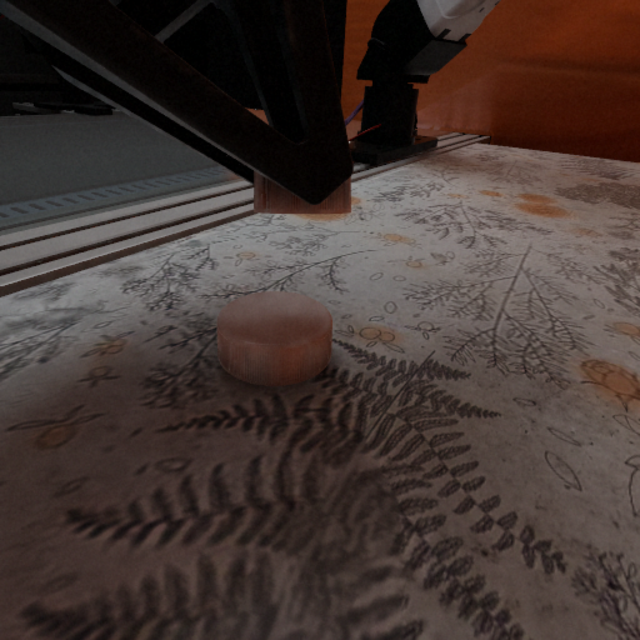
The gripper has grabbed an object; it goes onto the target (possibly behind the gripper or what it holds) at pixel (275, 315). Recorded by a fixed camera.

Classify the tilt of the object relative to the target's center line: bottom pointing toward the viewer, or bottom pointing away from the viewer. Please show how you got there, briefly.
If it were straight, the object would be seen about 74° from end-on
It's seen about 88° from end-on
Its back end leans 88 - 74 = 14° away from the viewer, so its bottom points toward the viewer
Answer: toward
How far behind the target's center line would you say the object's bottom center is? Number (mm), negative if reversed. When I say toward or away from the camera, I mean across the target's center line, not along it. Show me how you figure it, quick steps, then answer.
Bottom at (302, 212), target at (275, 315)
Gap along the axis ≈ 33.9 mm
Pushed straight on, it lands at (299, 310)
Its miss has a component of 4.6 px away from the viewer
Scale that way ≈ 1.45 px/mm
Offset = 4.6 / 1.45 = 3.2 mm
Answer: 3.2
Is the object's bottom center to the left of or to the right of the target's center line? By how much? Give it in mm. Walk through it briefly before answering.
Bottom at (302, 212), target at (275, 315)
Gap along the axis ≈ 33.9 mm
Pushed straight on, it lands at (299, 310)
Its miss has a component of 24.4 px to the right
Scale that way ≈ 2.97 px/mm
Offset = 24.4 / 2.97 = 8.2 mm
Answer: 8.2 mm right
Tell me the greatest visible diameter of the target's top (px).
115
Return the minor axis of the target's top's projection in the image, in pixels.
57
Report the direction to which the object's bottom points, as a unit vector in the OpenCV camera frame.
[0.00, 0.96, 0.27]
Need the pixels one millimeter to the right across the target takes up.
3.0
